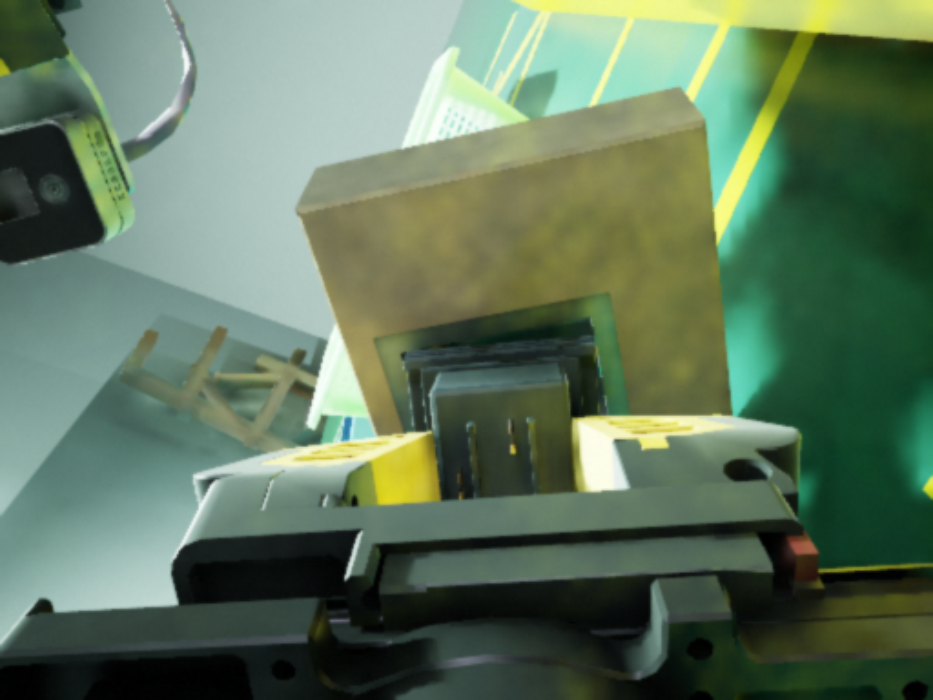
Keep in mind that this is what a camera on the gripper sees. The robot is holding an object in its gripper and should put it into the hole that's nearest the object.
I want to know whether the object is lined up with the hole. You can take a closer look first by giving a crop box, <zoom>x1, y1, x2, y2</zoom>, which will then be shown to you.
<zoom>220, 190, 700, 670</zoom>
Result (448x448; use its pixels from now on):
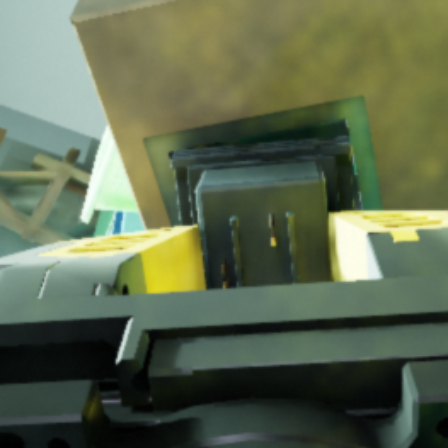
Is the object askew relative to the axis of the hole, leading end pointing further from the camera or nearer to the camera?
further
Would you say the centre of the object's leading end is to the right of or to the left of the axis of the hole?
left
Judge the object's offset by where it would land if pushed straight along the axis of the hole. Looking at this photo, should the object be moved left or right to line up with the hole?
It should be moved right.
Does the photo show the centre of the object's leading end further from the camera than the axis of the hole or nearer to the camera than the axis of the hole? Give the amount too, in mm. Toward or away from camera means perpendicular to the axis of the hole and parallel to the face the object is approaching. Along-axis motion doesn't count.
nearer, 1.0 mm
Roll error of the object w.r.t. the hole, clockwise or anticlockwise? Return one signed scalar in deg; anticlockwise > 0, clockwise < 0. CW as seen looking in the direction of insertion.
-7
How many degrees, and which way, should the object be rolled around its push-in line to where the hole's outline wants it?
7° counterclockwise.
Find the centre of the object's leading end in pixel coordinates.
(268, 229)
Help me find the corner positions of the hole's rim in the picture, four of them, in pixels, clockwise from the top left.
(167, 152), (346, 118), (373, 266), (212, 293)
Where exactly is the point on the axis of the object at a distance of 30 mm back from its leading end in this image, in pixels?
(266, 269)
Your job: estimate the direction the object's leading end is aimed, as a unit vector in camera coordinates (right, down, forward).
[0.06, -0.19, 0.98]
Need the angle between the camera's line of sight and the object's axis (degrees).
17°
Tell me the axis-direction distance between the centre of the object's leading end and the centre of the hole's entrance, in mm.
9.3 mm
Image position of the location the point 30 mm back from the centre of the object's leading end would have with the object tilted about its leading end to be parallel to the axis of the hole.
(271, 310)
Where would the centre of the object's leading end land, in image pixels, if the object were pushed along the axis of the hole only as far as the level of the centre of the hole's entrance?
(267, 208)
